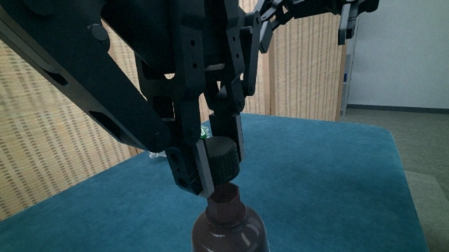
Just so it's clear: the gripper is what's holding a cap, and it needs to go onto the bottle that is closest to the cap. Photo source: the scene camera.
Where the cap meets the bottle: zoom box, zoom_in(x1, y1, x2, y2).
zoom_in(170, 140, 270, 240)
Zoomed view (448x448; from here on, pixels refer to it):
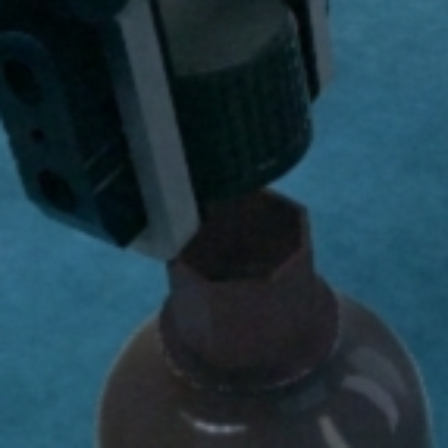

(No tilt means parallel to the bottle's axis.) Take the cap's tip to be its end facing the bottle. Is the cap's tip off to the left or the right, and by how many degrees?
The right, 4°

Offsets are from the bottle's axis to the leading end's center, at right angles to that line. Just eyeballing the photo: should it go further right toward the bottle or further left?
It should go further right.

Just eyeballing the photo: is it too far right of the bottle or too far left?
It's too far left.

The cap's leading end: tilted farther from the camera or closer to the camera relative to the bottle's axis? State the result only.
farther

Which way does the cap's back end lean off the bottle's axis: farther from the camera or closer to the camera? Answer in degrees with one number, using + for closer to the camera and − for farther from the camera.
2

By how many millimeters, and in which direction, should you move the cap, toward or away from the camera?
1 mm away from the camera
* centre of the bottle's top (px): (238, 232)
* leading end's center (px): (214, 136)
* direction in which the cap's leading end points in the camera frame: [0.16, 0.91, 0.38]
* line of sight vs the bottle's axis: 50°
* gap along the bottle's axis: 20 mm
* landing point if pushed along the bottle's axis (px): (227, 239)
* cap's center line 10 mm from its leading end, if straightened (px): (207, 79)
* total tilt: 5°
